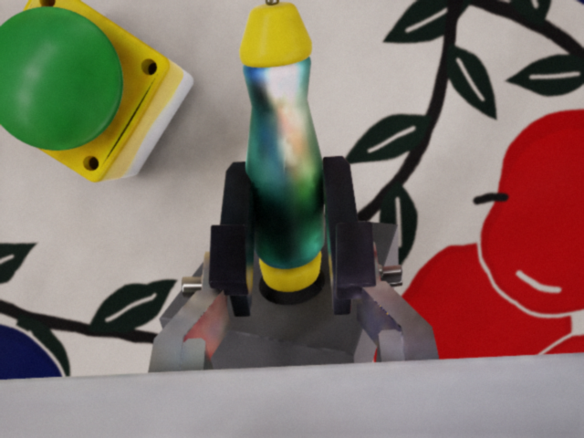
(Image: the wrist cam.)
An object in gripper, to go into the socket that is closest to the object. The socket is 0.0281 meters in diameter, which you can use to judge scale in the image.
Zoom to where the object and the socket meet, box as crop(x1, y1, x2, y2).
crop(100, 20, 460, 380)
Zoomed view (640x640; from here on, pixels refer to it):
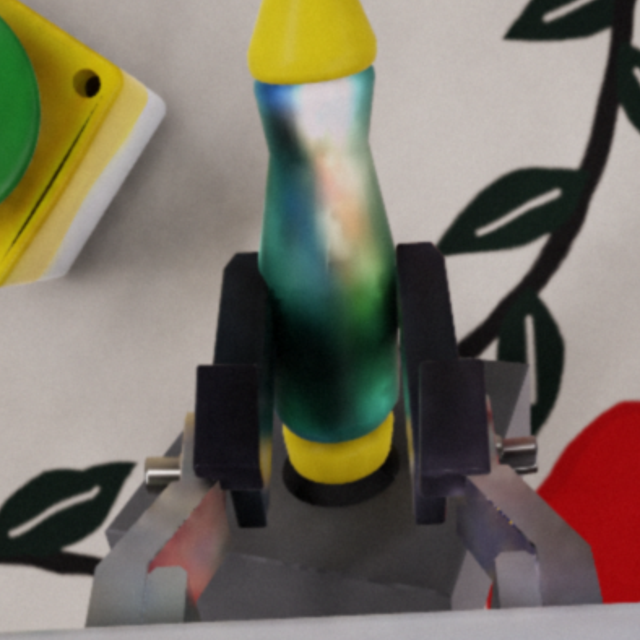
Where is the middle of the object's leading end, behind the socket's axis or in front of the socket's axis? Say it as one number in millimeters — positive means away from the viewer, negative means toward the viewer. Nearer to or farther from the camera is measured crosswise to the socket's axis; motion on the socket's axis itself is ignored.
-1.8
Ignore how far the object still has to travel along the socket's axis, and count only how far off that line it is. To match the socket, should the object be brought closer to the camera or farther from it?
Farther
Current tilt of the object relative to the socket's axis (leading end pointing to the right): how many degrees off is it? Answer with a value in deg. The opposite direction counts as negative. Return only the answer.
-1
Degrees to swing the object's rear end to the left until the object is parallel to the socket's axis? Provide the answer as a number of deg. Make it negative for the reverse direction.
1
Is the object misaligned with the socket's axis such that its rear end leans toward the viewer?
no
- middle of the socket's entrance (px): (341, 465)
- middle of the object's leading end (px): (340, 457)
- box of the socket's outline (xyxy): [281, 428, 400, 507]
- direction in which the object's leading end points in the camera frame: [0.11, 0.86, 0.49]
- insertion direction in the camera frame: [0.11, 0.83, 0.54]
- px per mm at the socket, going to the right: 4.3
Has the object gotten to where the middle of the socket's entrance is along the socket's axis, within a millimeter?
no
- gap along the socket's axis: 4.0 mm
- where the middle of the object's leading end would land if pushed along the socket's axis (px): (342, 470)
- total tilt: 3 deg
